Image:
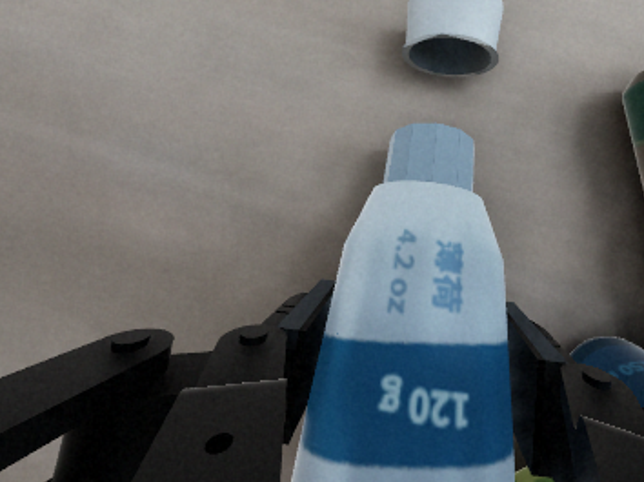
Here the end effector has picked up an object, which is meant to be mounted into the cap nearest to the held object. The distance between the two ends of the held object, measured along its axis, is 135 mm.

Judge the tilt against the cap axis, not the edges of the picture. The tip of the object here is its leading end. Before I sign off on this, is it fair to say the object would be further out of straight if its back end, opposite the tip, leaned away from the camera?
No
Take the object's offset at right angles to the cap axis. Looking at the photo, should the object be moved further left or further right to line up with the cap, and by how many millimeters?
Further right, 3.0 mm
